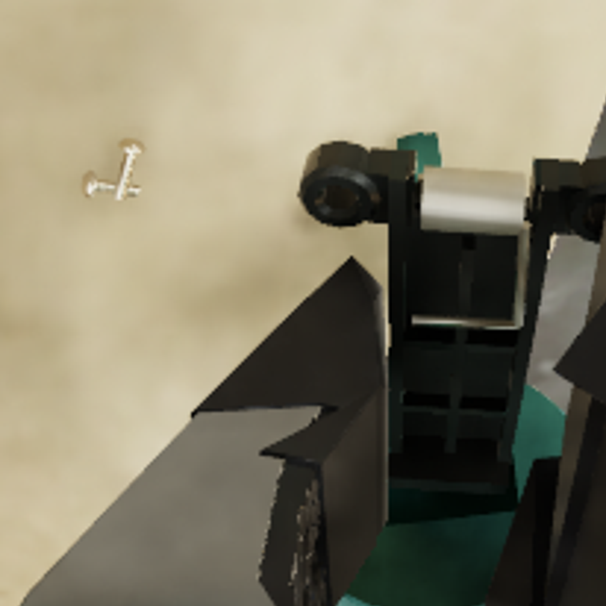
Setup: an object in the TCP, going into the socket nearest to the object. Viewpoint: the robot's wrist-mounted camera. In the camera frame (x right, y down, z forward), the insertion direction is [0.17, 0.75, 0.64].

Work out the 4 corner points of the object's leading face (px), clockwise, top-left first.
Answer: (391, 441), (507, 448), (507, 494), (387, 487)
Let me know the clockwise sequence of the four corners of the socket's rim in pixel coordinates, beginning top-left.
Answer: (359, 451), (510, 432), (519, 510), (358, 528)
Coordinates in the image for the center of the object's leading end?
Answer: (448, 467)
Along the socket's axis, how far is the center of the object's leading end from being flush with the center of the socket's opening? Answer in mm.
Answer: 3.7 mm
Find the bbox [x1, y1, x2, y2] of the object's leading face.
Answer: [387, 441, 507, 494]
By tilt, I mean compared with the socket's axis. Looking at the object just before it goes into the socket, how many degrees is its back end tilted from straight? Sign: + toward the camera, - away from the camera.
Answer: +6°
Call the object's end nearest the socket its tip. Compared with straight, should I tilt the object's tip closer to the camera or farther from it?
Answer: Closer to the camera.
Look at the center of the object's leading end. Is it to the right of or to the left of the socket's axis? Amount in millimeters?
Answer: 1.8 mm right
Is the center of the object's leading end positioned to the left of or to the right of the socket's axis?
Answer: Right
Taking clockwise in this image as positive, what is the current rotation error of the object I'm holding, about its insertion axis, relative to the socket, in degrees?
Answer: +6°
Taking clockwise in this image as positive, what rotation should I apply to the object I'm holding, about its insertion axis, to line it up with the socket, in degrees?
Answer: -6°
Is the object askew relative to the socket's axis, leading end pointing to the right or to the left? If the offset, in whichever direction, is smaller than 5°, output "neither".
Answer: Left
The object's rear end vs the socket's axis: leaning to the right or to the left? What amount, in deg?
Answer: 9° right
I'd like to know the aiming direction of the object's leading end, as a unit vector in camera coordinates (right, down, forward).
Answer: [-0.01, 0.70, 0.71]
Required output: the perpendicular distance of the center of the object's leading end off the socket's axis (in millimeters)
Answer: 2.2
